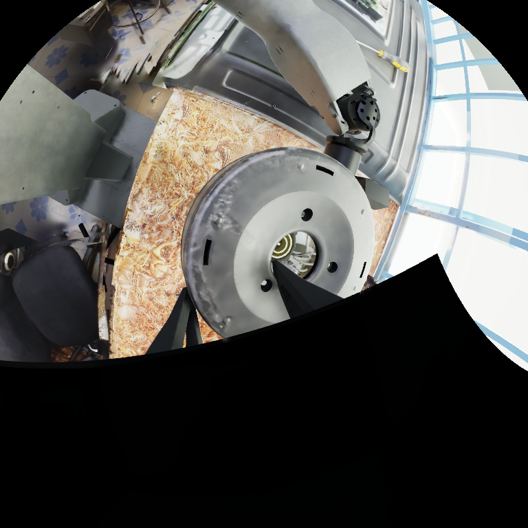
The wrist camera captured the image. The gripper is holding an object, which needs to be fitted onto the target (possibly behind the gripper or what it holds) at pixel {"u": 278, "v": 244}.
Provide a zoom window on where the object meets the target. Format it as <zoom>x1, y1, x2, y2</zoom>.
<zoom>150, 110, 400, 360</zoom>
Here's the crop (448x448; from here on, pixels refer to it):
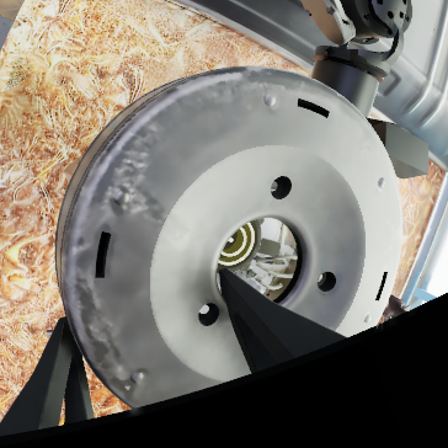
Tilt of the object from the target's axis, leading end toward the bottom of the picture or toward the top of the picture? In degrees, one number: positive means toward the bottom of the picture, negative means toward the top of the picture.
+1.1
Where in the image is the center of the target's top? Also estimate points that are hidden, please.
[231, 240]
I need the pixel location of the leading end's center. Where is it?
[238, 252]
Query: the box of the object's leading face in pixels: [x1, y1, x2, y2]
[55, 71, 366, 400]
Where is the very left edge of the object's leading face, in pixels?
[56, 275]
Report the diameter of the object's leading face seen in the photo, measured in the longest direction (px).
338 px
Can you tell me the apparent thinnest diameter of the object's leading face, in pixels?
300 px
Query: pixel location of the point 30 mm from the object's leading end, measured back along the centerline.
[274, 274]
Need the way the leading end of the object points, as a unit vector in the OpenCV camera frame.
[-0.37, -0.32, 0.88]
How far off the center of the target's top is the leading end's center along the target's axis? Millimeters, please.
18.9 mm
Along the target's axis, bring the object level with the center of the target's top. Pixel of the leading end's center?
[221, 241]
